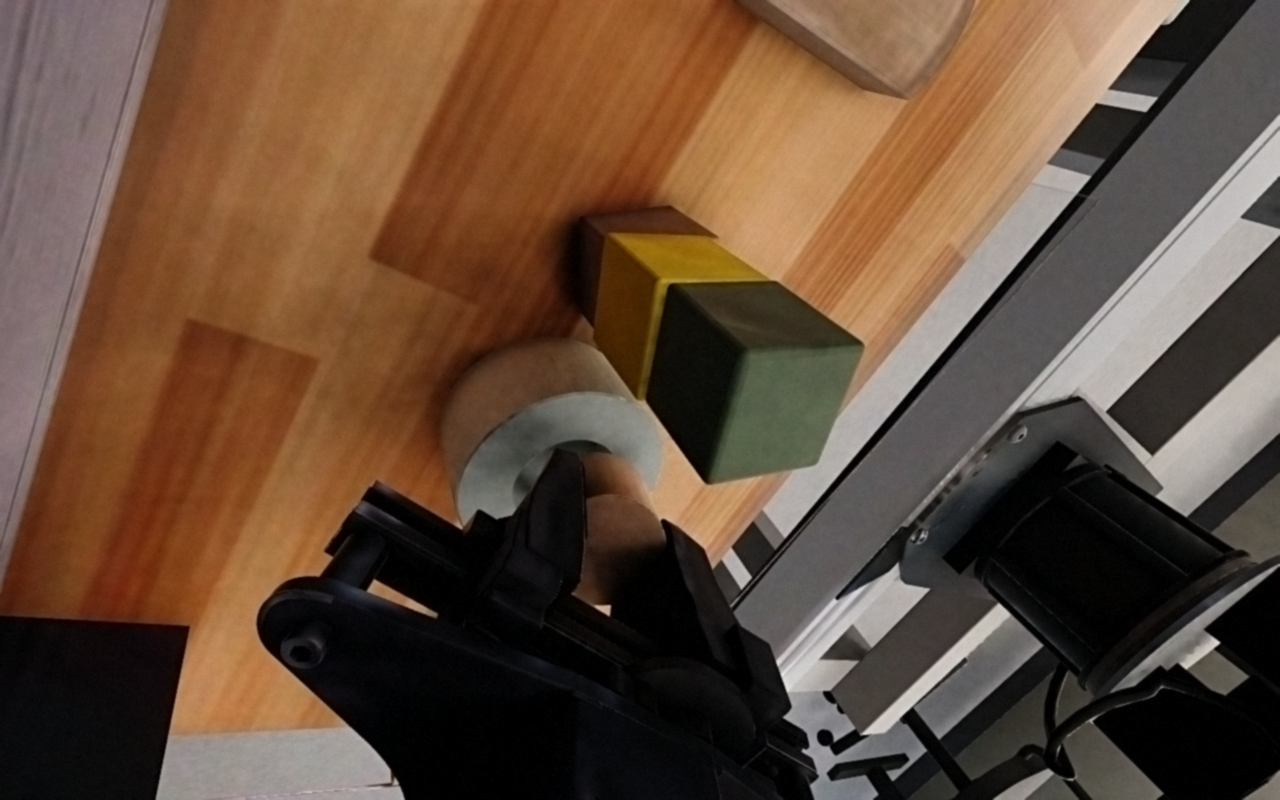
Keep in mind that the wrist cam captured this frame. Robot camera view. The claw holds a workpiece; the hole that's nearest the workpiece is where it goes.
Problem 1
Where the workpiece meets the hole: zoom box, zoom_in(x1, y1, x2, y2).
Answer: zoom_in(450, 350, 680, 580)
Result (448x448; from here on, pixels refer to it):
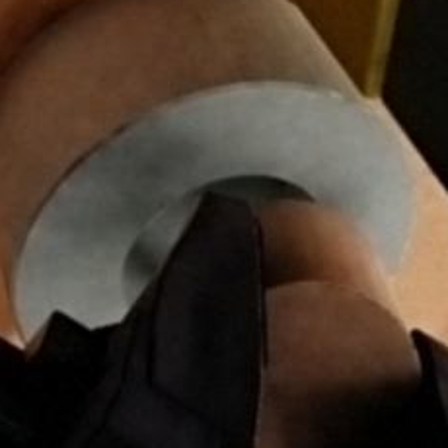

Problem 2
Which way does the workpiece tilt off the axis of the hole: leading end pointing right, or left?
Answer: right

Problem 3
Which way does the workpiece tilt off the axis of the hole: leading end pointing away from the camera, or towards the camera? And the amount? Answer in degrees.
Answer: away, 24°
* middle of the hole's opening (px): (227, 260)
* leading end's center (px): (285, 293)
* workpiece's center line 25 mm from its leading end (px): (299, 380)
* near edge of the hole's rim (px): (191, 189)
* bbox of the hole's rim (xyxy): [121, 175, 327, 339]
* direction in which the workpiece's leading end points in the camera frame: [-0.14, -0.25, 0.96]
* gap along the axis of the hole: 9.7 mm
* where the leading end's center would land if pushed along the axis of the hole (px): (262, 249)
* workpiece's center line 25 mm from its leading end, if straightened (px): (353, 427)
